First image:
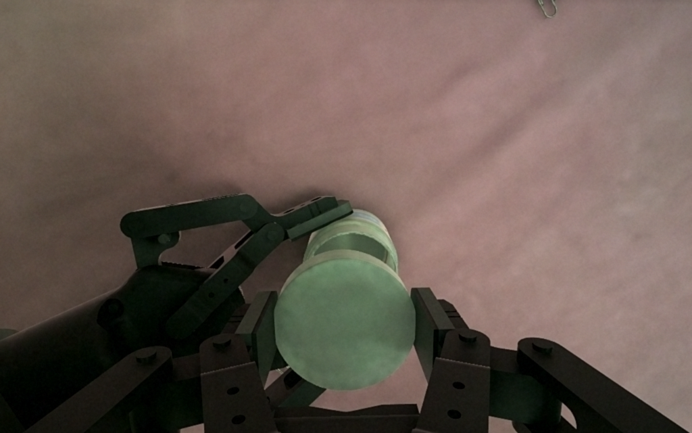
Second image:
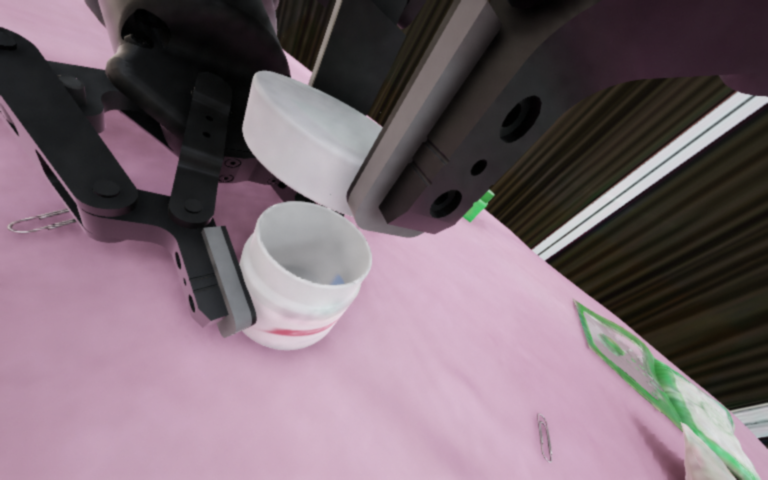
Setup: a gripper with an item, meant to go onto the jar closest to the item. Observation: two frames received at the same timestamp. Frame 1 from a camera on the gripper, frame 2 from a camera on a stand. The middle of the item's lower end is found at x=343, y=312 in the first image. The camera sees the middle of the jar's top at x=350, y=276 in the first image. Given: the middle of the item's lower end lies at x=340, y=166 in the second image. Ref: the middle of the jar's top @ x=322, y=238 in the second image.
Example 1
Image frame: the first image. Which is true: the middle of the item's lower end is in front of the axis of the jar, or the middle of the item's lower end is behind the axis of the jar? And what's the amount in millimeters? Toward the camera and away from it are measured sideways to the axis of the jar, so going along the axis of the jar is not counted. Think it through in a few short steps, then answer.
The first image: leading end at x=343, y=312, jar at x=350, y=276
The second image: leading end at x=340, y=166, jar at x=322, y=238
Let g be the gap along the axis, d the offset away from the first image's camera, and s the offset to the right in the first image
s ≈ -3.5 mm
In the first image it looks 14.5 mm out along the axis: 0.37 g + 0.93 d + 0.02 s = 14.5
In the second image it looks 23.3 mm out along the axis: 0.77 g - 0.32 d - 0.55 s = 23.3
Solving: g = 29.4 mm, d = 4.0 mm
Answer: behind, 4.0 mm
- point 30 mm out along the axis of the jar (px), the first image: x=352, y=303
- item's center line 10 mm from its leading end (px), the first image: x=343, y=324
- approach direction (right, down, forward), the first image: [-0.01, -0.22, 0.98]
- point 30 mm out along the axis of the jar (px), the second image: x=354, y=174
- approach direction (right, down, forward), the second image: [-0.50, 0.68, 0.53]
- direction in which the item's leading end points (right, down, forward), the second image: [-0.51, 0.69, 0.52]
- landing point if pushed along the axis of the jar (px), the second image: x=310, y=230
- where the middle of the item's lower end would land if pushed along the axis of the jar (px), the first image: x=343, y=284
